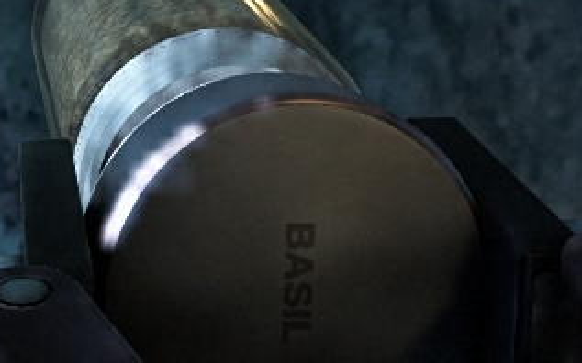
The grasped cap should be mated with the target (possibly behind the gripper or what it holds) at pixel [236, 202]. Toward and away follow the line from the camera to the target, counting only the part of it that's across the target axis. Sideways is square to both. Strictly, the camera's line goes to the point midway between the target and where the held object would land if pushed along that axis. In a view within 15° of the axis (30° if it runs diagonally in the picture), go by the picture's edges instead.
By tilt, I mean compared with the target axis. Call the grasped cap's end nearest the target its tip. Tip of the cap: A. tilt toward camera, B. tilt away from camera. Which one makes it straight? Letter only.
A
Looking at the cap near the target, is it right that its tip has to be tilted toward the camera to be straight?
Yes
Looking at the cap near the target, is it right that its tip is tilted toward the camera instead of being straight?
No
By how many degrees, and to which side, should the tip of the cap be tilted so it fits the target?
4° to the right
